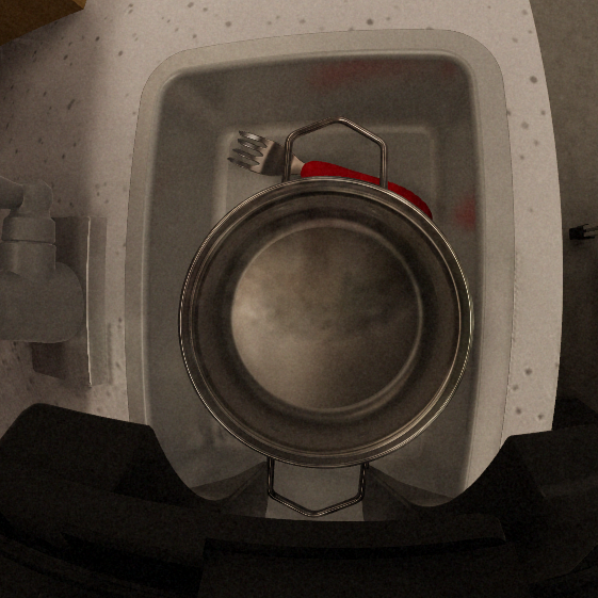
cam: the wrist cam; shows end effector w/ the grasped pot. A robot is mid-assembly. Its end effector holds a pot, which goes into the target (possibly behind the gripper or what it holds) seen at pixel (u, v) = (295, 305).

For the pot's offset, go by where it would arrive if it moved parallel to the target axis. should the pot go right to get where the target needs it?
no
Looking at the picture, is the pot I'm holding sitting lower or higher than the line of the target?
lower
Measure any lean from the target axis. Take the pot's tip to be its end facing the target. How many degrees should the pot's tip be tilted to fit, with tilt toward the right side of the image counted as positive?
10°
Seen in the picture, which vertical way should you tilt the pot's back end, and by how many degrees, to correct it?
Down, 2°
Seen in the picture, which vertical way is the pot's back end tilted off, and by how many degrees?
Up, 2°
